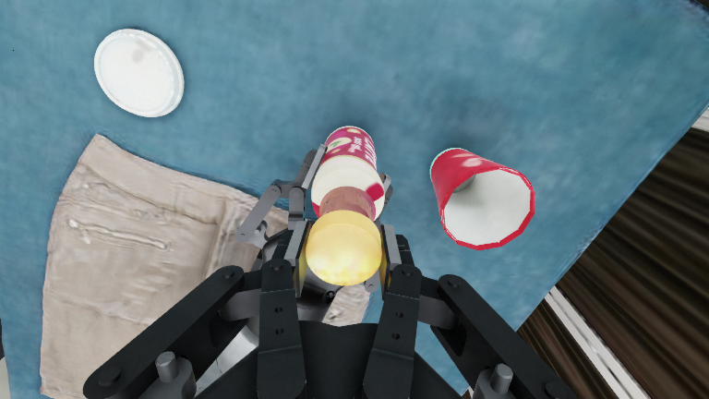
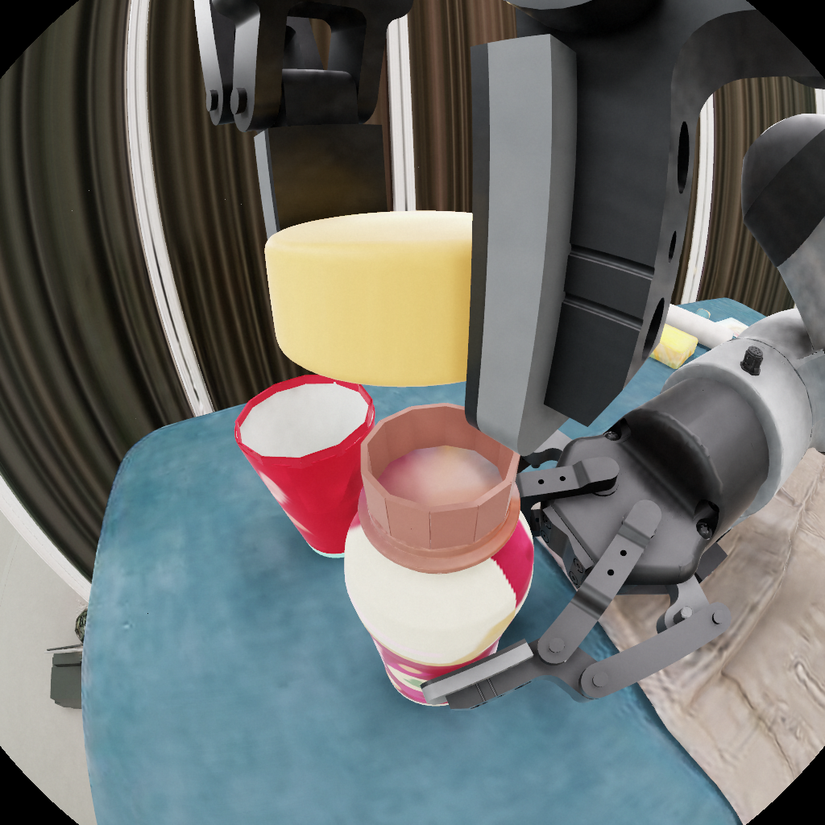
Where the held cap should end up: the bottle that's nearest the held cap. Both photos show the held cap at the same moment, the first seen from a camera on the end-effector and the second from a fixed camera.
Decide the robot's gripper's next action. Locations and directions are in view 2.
Tilt the held cap's rear end 2° to the left, pivoting on its leading end. Move the held cap 5.3 mm to the right and 5.4 mm further from the camera. Then push it straight on.
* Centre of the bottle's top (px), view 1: [346, 224]
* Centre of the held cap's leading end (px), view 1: [345, 238]
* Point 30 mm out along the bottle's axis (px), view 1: [345, 251]
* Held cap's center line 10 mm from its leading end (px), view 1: [344, 249]
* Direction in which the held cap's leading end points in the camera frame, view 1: [0.01, -0.47, 0.88]
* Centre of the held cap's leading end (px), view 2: [406, 328]
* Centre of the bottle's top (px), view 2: [439, 447]
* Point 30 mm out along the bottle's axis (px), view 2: [440, 307]
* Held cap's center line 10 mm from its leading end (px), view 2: [405, 263]
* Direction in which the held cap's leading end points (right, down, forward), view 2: [0.00, 0.82, 0.57]
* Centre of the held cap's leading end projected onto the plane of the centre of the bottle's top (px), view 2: [413, 466]
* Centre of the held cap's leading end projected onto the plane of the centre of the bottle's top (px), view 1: [346, 214]
